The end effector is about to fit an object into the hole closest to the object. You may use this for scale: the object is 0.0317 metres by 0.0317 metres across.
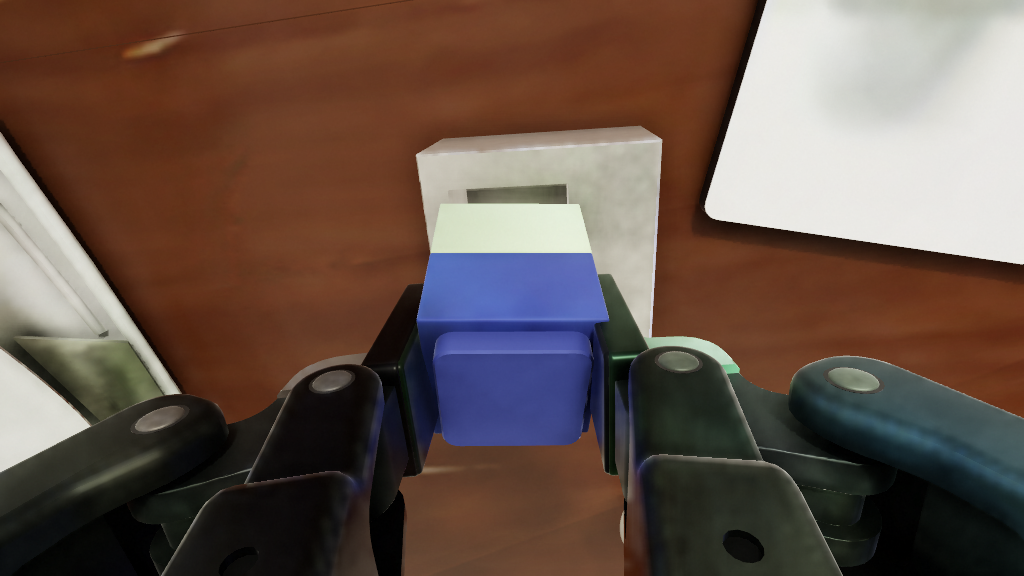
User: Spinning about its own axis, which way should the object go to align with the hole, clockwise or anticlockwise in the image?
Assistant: It should go anticlockwise.

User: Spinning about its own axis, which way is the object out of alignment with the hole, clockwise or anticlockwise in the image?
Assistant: It's out clockwise.

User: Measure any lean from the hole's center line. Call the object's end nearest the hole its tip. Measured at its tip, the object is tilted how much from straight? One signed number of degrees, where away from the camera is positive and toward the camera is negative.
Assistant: -13°

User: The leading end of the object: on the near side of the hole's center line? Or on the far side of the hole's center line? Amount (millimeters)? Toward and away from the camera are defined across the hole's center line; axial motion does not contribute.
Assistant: Near side, 2 mm

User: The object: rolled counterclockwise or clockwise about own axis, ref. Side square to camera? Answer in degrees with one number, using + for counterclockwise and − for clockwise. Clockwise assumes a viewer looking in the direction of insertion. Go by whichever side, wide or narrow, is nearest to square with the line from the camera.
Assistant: -2

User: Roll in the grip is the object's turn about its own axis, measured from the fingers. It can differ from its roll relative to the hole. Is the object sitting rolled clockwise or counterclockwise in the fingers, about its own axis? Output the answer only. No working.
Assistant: Clockwise

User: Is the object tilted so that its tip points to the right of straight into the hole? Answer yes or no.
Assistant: no

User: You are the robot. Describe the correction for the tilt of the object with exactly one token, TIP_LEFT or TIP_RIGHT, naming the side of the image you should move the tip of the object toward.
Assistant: TIP_RIGHT
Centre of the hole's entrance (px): (511, 244)
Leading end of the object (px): (509, 259)
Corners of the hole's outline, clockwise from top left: (447, 190), (568, 183), (570, 294), (461, 298)
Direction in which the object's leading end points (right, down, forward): [-0.02, -0.63, 0.78]
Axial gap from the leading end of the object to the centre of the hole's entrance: 17 mm
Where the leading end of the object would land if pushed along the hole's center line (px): (514, 238)
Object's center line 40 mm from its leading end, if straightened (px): (489, 343)
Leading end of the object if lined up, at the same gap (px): (505, 266)
